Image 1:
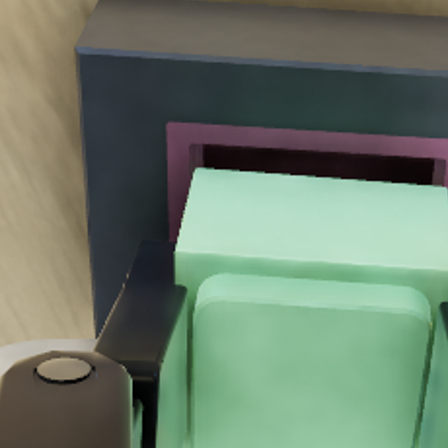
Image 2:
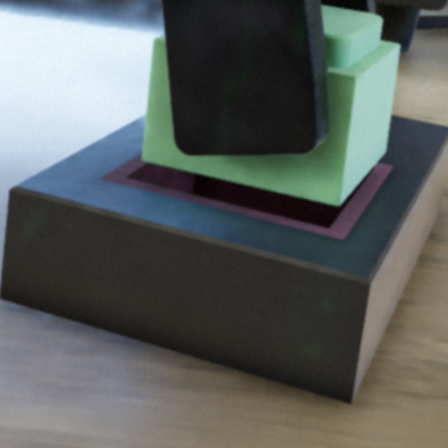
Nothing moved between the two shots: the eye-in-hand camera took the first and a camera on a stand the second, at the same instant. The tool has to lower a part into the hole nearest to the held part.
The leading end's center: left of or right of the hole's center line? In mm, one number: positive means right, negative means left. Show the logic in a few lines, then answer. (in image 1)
Leading end at [313, 280], hole at [312, 257]
Gap along the axis ≈ 2.9 mm
Pushed straight in, it lands at [314, 267]
Its miss has a component of 2.1 px right
Scale that way ≈ 7.5 px/mm
Offset = 2.1 / 7.5 = 0.3 mm
Answer: +0.3

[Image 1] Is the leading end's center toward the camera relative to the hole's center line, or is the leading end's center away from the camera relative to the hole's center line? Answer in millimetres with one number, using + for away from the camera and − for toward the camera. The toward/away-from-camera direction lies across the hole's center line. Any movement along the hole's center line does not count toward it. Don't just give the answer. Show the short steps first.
Image 1: leading end at [313, 280], hole at [312, 257]
Image 2: leading end at [270, 156], hole at [257, 171]
Let g be the gap along the axis, d the offset away from image 1's camera, and s the offset to the right in image 1
s ≈ 0.3 mm
In image 1 it looks 3.0 mm out along the axis: 0.56 g + 0.83 d = 3.0
In image 2 it looks 2.7 mm out along the axis: 0.95 g - 0.09 d + 0.31 s = 2.7
Solving: g = 2.9 mm, d = 1.7 mm
Answer: +1.7

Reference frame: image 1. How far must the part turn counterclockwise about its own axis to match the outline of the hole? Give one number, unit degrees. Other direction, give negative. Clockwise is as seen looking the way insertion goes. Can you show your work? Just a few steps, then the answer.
Across its leading end, its midline runs from [192, 271] to [432, 288]
Matched to the hole, that would run from [192, 273] to [432, 286]
So it's rolled about 1° clockwise
Answer: +1

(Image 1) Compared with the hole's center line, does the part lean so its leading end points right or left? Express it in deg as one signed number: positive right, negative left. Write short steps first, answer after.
Leading end at [313, 280]
20 mm back along its center line: [308, 376]
If it were straight, that would be at [306, 378]
The difference has a component of 1.4 px right
At about 8.52 px/mm, that's 1.4 / 8.52 = 0.2 mm
Its tail end leans asin(0.2 / 20) = 1° that way, so its leading end points left
Answer: -1
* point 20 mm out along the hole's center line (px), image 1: [306, 351]
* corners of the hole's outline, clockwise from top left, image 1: [189, 143], [447, 159], [422, 358], [192, 344]
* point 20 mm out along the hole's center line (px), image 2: [274, 52]
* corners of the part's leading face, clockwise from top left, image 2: [140, 161], [216, 116], [386, 153], [339, 207]
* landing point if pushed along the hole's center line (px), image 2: [268, 173]
